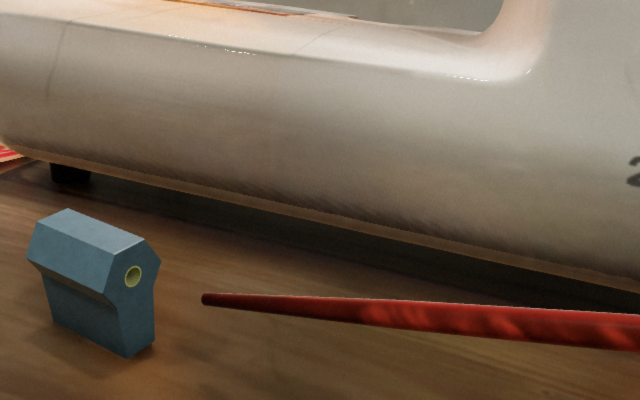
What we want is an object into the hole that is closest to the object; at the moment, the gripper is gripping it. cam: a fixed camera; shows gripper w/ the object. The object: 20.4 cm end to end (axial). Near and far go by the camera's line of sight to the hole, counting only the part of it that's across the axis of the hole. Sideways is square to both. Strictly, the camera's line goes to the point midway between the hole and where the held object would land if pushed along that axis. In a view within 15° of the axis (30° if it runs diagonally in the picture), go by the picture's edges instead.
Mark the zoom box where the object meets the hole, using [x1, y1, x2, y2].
[110, 200, 300, 390]
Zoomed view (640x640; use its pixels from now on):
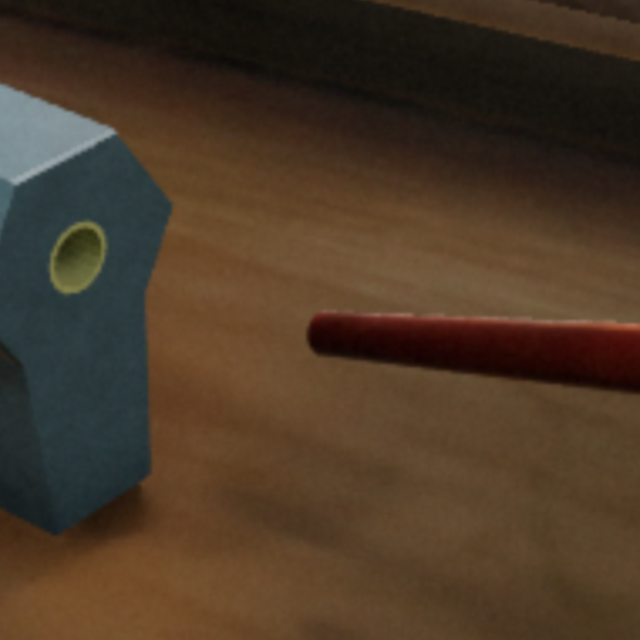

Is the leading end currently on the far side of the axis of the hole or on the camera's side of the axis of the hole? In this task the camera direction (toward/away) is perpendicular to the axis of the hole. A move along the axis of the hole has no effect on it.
Far side

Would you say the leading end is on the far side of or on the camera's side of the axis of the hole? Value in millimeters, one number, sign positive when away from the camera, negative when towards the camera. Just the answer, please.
6.6

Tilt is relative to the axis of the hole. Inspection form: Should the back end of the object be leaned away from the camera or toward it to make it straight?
The back end should be leaned 12.8° away from the camera.

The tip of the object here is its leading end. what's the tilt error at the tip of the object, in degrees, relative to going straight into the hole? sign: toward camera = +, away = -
-12.8°

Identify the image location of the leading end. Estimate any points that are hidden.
(315, 333)

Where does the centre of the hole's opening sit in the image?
(78, 257)

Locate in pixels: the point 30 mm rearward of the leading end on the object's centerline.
(595, 357)

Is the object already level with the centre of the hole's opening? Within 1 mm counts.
No

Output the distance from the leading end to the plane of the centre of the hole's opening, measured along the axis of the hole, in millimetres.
20.3 mm

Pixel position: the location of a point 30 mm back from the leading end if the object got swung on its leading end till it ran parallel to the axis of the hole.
(616, 462)
